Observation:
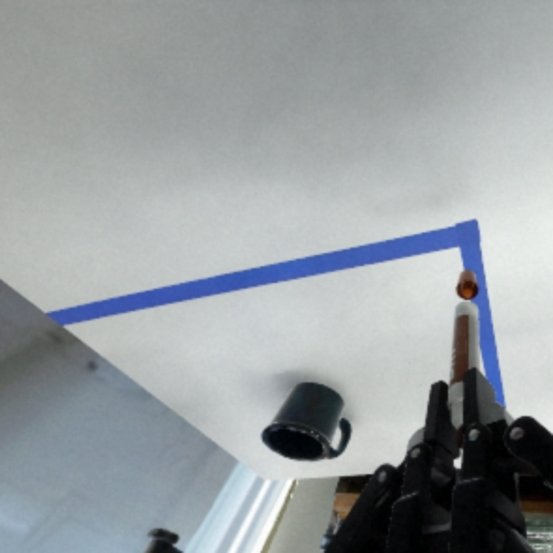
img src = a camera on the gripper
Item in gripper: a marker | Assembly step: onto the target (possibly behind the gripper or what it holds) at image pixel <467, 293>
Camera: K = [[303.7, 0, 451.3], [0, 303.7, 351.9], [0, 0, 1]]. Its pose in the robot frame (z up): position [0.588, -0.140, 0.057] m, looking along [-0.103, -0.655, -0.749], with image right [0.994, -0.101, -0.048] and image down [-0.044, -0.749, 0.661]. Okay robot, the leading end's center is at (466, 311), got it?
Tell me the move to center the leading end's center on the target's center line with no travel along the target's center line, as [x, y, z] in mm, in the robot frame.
[0.1, -2.0, 0.0]
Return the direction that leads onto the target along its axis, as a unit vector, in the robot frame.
[0.00, 0.00, -1.00]
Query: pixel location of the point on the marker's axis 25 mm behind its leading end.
(466, 331)
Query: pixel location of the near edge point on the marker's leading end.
(466, 300)
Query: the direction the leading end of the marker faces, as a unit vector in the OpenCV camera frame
[0.05, -0.65, 0.76]
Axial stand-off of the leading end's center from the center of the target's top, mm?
Can't tell exactly at this size: about 20 to 46 mm. A closer look would settle it.
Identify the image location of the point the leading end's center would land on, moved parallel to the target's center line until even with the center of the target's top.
(467, 291)
